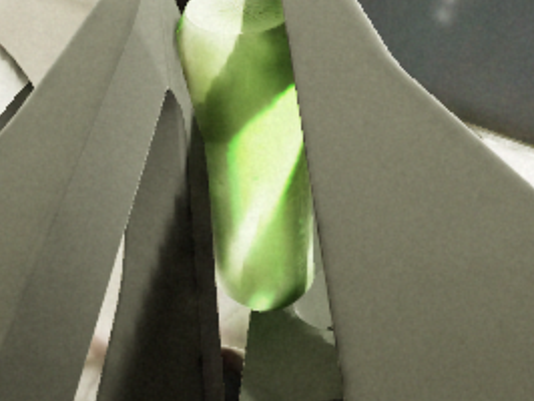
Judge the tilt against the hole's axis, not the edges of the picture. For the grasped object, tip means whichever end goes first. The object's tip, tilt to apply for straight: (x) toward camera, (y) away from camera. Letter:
x
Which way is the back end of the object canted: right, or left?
It's canted right.
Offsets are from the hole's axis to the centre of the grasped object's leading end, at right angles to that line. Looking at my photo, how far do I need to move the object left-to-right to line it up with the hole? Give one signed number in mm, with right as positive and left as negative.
+11.3 mm
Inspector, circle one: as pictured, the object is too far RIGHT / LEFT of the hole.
Left
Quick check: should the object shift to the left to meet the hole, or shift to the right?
It should shift to the right.
